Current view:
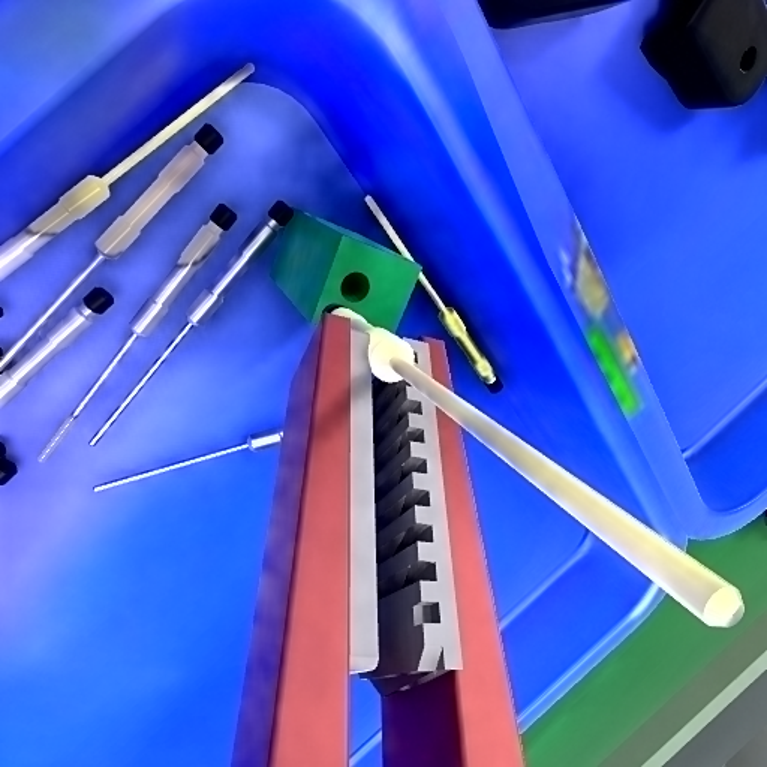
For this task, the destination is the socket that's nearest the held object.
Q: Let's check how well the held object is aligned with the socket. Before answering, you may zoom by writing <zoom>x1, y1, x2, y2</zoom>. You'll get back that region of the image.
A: <zoom>210, 220, 370, 380</zoom>
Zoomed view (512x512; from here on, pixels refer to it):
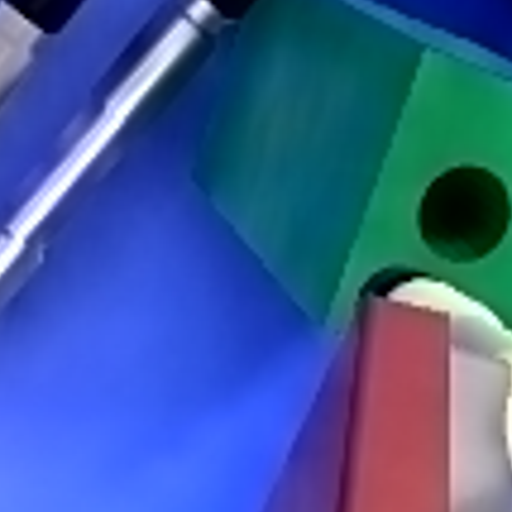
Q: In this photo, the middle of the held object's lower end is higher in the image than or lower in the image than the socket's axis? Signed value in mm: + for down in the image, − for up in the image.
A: 3.1
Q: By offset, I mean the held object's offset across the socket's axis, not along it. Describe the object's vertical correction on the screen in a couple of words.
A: Move it up
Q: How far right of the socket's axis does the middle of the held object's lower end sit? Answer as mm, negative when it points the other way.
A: -8.0
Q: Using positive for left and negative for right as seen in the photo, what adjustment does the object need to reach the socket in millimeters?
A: -8.0 mm
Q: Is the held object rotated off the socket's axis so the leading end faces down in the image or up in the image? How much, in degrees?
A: Hard to tell from this view: probably between 1.0 degrees down and 32.0 degrees down. I'd look again from closer, or from another side.
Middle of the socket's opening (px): [465, 214]
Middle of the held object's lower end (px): [398, 308]
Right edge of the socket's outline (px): [511, 208]
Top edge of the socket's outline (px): [463, 165]
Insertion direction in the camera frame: [-0.40, -0.42, 0.81]
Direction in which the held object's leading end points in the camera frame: [-0.28, -0.26, 0.92]
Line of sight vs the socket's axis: 25.8 degrees
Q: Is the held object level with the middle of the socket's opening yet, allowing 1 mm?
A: No
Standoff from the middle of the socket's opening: 8.6 mm
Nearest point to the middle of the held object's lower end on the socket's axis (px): [510, 248]
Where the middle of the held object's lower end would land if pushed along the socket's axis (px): [359, 270]
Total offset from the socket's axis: 8.6 mm
